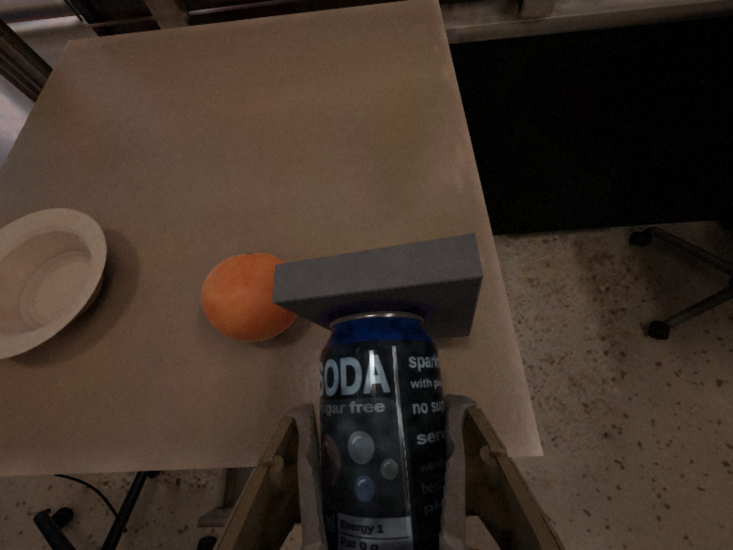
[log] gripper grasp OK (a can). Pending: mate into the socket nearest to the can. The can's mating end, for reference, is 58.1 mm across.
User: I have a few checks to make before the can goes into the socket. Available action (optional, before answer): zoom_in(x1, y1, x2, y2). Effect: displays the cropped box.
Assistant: zoom_in(170, 160, 560, 550)
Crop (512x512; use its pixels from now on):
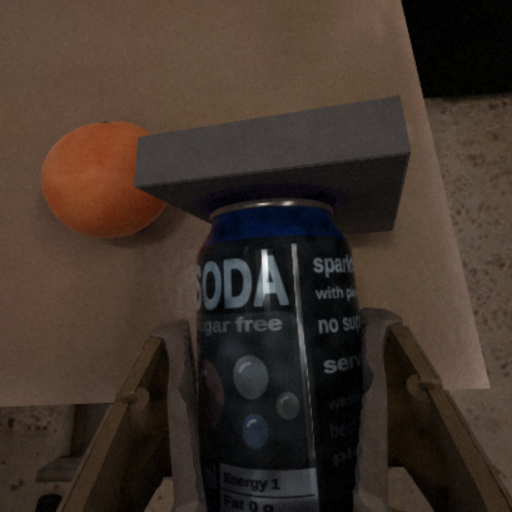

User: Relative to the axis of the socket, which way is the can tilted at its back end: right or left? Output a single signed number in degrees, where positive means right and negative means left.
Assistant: 1.0

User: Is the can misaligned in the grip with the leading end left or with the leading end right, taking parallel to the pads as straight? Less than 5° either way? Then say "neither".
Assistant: neither

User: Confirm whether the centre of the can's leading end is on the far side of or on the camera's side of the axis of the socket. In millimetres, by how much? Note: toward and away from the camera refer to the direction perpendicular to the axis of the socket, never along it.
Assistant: Can't tell exactly from this view: probably between 11.0 mm to the camera's side and 1.0 mm to the camera's side. I'd look again from closer, or from another side.

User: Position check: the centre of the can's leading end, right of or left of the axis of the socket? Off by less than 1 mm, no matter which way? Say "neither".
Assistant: neither

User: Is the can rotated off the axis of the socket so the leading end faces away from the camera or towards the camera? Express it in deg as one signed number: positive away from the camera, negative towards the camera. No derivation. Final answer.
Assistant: -0.8
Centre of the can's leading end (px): (270, 213)
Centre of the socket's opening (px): (271, 206)
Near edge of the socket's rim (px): (270, 187)
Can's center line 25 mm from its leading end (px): (274, 271)
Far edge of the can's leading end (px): (271, 224)
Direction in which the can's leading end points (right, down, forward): [-0.05, -0.93, 0.36]
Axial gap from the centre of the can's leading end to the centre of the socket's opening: 4.4 mm
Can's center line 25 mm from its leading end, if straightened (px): (273, 271)
